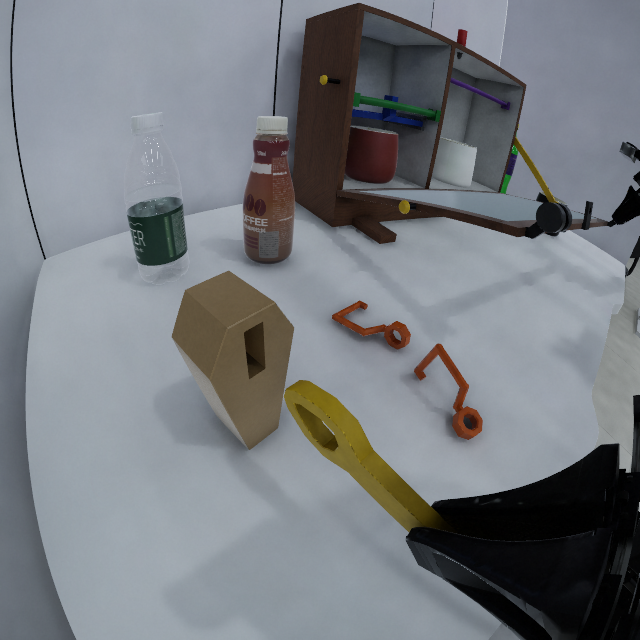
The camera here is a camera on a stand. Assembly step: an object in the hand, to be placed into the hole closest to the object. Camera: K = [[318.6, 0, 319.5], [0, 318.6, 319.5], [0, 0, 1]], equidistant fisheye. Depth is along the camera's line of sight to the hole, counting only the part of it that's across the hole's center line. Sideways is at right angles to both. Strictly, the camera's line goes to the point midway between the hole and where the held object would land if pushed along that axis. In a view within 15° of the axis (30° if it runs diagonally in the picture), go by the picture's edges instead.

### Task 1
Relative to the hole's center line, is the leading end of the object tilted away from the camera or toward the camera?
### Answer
toward

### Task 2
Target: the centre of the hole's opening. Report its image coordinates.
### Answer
(255, 352)

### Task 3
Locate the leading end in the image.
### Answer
(291, 387)

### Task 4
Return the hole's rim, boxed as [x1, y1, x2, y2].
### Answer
[243, 321, 265, 379]

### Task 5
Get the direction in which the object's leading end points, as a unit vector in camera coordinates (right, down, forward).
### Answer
[-0.67, -0.65, 0.36]

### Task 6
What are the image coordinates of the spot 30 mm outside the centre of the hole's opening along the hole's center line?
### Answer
(302, 391)

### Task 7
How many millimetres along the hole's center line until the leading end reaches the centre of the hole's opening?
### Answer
25.0 mm

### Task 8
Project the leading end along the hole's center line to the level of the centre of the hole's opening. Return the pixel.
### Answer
(253, 355)

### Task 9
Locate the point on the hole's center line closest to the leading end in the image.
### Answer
(294, 384)

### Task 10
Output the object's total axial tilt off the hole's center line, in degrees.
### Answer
13°
